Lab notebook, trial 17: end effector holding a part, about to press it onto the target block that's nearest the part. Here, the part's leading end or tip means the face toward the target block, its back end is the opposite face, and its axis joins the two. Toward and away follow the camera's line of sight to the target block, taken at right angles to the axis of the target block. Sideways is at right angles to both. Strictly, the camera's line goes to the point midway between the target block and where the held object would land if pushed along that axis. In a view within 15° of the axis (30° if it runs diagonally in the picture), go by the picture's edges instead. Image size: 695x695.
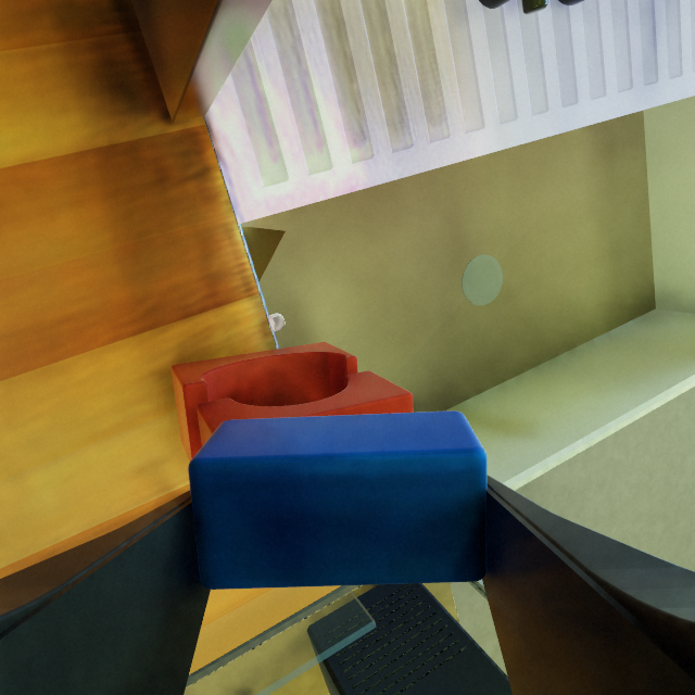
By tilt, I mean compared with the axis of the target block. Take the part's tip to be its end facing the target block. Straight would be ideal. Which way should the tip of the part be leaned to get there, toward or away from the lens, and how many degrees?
Toward the lens, 18.9°
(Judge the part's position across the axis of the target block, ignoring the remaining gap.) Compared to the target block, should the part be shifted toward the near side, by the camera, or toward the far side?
Toward the far side, 5.4 mm.
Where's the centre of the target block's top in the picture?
(326, 461)
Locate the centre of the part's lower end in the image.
(344, 467)
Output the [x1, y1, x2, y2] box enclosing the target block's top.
[214, 392, 417, 538]
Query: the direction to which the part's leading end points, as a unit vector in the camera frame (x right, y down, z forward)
[0.02, -0.18, 0.98]
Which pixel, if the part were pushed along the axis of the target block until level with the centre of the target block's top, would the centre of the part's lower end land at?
(320, 444)
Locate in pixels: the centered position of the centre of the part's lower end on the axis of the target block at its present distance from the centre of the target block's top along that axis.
(351, 485)
